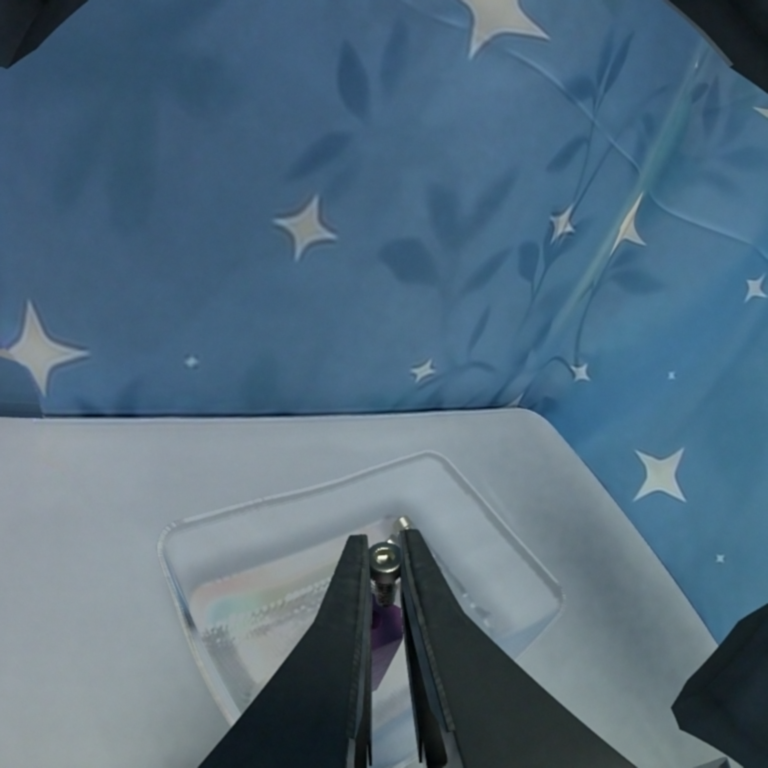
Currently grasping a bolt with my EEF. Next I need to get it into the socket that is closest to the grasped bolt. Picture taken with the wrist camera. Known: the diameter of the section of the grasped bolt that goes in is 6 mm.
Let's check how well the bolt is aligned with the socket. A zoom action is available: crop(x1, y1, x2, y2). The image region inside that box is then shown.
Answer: crop(320, 520, 470, 670)
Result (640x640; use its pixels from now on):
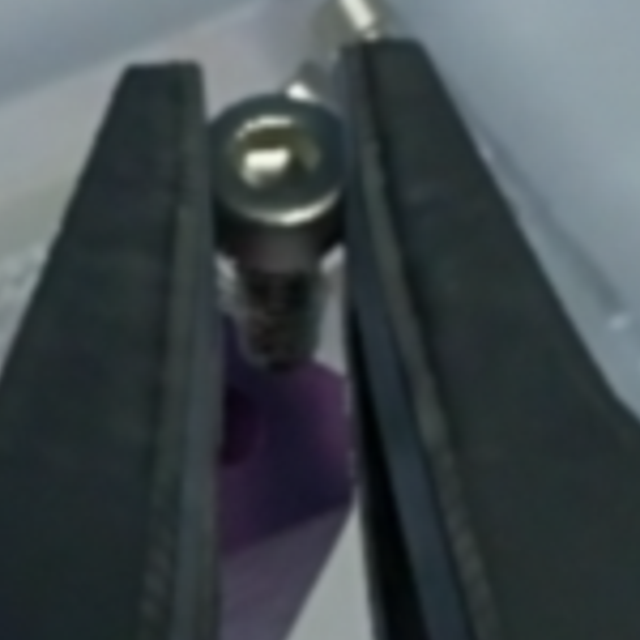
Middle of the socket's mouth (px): (209, 422)
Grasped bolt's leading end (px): (279, 340)
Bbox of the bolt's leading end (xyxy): [238, 305, 320, 376]
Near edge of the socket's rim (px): (193, 463)
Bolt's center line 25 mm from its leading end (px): (276, 173)
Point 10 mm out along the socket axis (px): (237, 343)
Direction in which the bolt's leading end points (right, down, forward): [0.01, 0.84, 0.55]
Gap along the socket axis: 5 mm
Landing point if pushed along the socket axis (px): (263, 382)
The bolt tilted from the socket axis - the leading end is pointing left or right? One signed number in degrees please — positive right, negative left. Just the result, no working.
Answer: 9
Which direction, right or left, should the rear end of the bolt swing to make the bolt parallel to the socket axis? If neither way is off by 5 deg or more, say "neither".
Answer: Right
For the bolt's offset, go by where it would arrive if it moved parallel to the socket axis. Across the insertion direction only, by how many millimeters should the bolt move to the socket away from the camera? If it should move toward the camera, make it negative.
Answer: -5 mm
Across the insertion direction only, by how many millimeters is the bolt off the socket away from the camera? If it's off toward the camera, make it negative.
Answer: +5 mm
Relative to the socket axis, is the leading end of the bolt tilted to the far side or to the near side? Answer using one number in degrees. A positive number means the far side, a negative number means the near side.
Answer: 17
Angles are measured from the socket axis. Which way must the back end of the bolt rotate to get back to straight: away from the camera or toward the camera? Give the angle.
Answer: Away from the camera, 17°
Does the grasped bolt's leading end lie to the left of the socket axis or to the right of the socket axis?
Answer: Right
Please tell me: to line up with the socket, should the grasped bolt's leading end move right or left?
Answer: Left
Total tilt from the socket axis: 19 deg
